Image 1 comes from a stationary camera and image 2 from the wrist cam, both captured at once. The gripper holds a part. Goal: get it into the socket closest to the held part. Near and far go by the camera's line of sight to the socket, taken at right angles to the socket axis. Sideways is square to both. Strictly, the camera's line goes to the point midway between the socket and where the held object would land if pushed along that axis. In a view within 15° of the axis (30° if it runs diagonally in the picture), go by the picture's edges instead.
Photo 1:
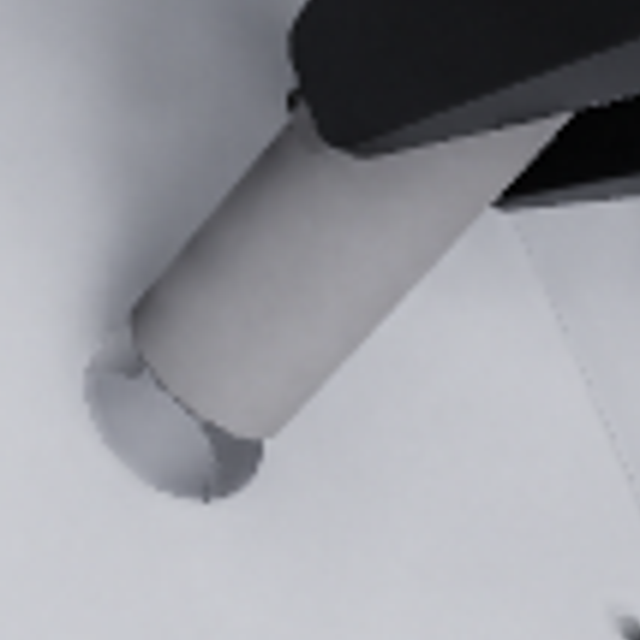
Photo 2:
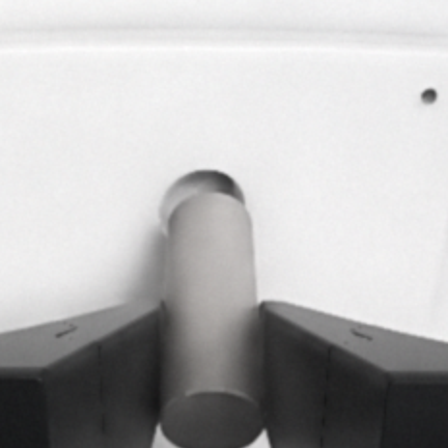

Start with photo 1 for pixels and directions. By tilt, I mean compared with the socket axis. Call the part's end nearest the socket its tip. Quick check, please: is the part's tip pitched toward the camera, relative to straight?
Yes
